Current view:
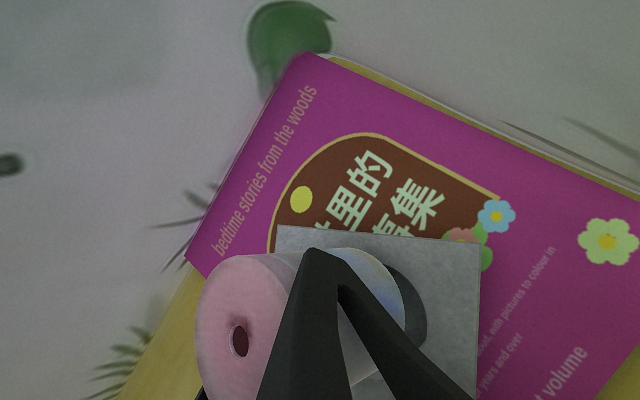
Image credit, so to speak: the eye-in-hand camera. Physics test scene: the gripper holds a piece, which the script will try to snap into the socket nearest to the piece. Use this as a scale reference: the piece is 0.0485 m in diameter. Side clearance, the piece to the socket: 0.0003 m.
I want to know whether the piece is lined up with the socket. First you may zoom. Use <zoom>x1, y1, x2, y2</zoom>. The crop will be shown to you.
<zoom>90, 80, 410, 400</zoom>
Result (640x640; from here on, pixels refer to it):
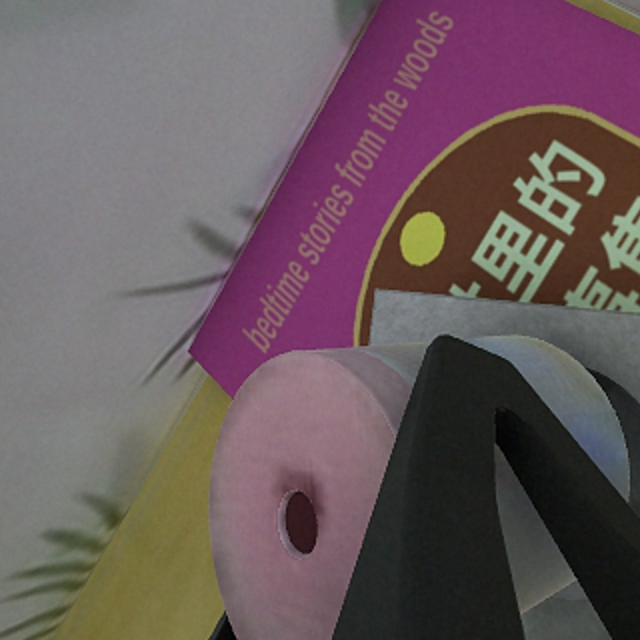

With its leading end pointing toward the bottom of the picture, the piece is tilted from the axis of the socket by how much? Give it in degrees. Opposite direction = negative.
-2

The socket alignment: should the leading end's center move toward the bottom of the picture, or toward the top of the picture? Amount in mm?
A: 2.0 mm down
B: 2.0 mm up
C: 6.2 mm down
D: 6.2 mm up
C

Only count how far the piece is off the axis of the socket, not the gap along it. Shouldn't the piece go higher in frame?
No

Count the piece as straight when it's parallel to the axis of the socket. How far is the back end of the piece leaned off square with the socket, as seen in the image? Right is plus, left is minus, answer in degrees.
-16°

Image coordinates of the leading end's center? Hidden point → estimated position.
(520, 454)

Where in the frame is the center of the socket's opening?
(555, 476)

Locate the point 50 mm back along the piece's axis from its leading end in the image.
(327, 514)

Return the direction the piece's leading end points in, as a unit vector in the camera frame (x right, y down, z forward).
[0.63, 0.09, 0.77]

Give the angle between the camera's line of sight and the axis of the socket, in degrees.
19°

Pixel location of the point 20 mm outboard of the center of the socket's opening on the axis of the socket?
(528, 497)

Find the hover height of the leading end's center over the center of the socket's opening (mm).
11.7 mm

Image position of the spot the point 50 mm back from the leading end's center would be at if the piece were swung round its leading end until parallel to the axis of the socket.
(403, 515)

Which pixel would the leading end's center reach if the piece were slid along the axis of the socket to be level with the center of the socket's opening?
(537, 445)
